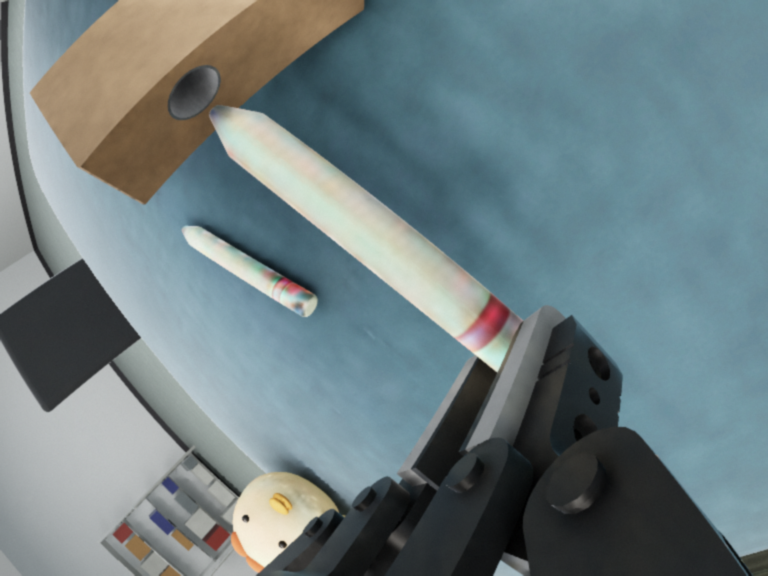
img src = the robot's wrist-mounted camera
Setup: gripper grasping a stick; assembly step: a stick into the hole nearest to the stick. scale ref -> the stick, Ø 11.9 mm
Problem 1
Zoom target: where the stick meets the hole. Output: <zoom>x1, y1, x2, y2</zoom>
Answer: <zoom>110, 20, 360, 270</zoom>
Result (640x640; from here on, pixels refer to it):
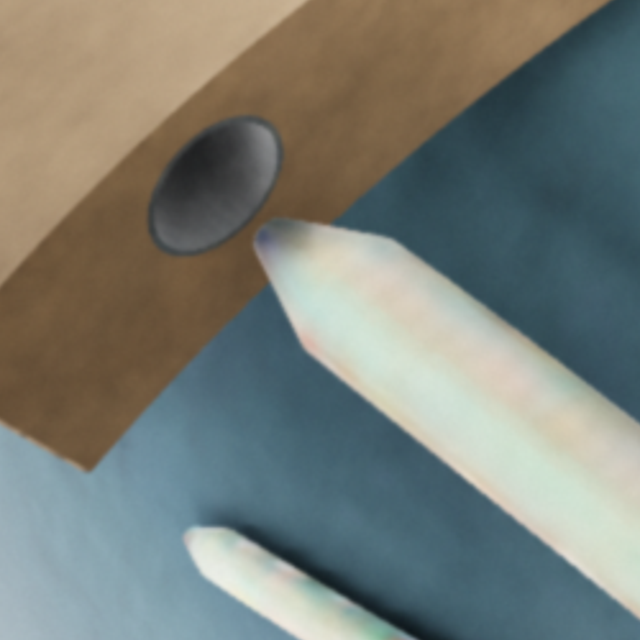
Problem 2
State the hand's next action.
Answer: Tilt the stick's rear end 4° down in the image and 3° towards the camera, pivoting on its leading end. Shift the stick 2.5 mm towards the camera. Then guide it straight in.
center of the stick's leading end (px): (267, 233)
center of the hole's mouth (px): (217, 187)
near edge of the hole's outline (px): (181, 155)
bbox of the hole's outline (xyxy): [154, 122, 277, 250]
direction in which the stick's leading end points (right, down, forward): [-0.78, -0.63, -0.03]
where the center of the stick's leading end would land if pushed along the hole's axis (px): (228, 199)
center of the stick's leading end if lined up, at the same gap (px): (256, 222)
